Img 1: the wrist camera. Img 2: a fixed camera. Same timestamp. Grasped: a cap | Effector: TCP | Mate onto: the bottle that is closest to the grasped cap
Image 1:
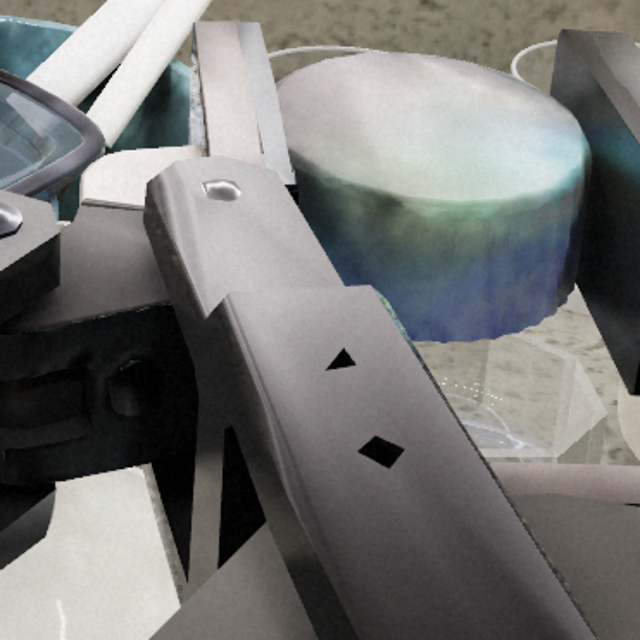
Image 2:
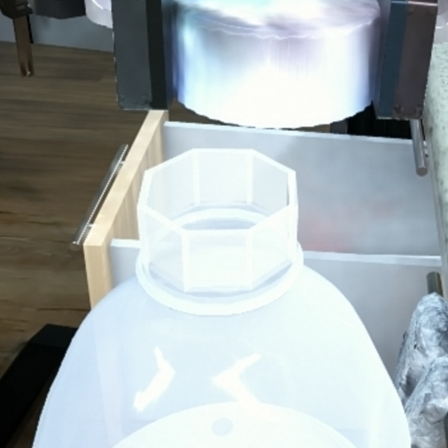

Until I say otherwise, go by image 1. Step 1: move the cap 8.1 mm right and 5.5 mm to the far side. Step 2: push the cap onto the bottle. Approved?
No. Tilt the cap's upper end 4° to the far side, pivoting on its lower end. Then make that move, and guide it straight on.
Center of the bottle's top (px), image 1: (473, 382)
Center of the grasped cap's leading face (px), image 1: (410, 247)
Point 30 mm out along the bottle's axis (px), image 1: (502, 137)
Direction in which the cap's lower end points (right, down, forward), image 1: [-0.03, 0.92, 0.40]
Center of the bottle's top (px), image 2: (220, 188)
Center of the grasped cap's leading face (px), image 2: (276, 86)
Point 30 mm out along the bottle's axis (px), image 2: (217, 27)
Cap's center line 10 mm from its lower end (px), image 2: (276, 28)
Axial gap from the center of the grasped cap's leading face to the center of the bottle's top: 18.6 mm
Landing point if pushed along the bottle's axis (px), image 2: (273, 178)
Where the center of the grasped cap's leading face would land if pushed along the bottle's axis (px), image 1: (395, 398)
